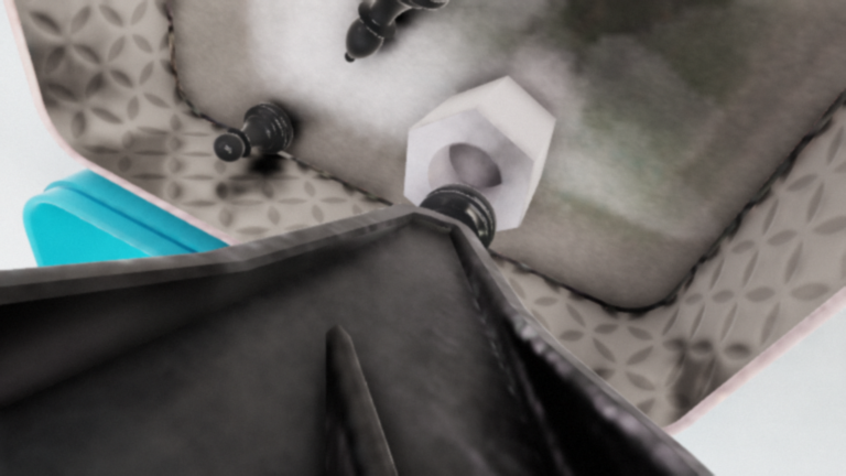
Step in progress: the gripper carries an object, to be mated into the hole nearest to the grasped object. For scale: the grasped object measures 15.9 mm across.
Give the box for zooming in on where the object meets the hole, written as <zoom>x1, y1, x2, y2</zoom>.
<zoom>350, 80, 540, 270</zoom>
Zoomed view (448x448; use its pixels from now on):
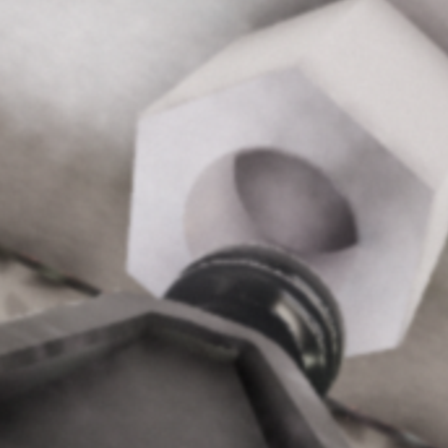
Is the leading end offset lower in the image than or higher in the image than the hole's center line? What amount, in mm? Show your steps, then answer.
Leading end at [257, 326], hole at [268, 234]
Gap along the axis ≈ 11.1 mm
Pushed straight in, it lands at [294, 271]
Its miss has a component of 31.9 px toward the bottom of the picture
Scale that way ≈ 9.77 px/mm
Offset = 31.9 / 9.77 = 3.3 mm
Final answer: 3.3 mm lower
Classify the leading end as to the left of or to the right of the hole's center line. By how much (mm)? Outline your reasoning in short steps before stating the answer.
Leading end at [257, 326], hole at [268, 234]
Gap along the axis ≈ 11.1 mm
Pushed straight in, it lands at [294, 271]
Its miss has a component of 28.2 px right
Scale that way ≈ 10.5 px/mm
Offset = 28.2 / 10.5 = 2.7 mm
Final answer: 2.7 mm right
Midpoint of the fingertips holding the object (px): [45, 379]
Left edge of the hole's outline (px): [183, 220]
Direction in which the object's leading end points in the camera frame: [0.38, -0.50, 0.78]
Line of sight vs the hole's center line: 29°
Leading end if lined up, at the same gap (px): [228, 286]
